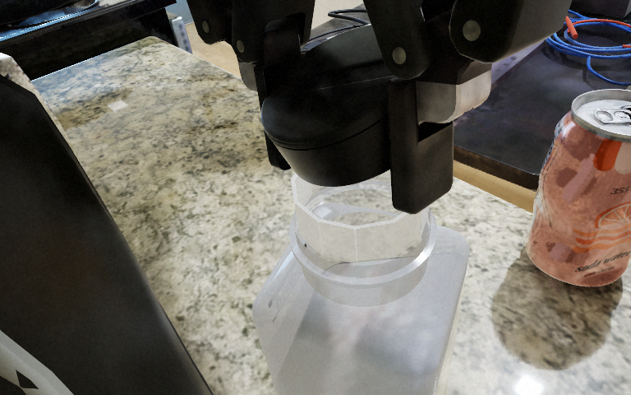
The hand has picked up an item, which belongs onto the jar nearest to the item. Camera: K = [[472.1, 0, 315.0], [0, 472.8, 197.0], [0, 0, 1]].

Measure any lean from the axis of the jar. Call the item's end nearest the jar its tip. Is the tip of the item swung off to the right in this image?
Yes.

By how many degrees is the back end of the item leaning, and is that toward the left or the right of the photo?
21°, toward the left.

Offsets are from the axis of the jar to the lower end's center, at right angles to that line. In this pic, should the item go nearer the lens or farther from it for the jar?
Nearer

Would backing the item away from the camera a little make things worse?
Yes

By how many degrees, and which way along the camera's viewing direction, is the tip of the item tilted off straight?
5° away from the camera

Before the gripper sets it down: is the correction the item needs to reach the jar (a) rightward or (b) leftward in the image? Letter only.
b
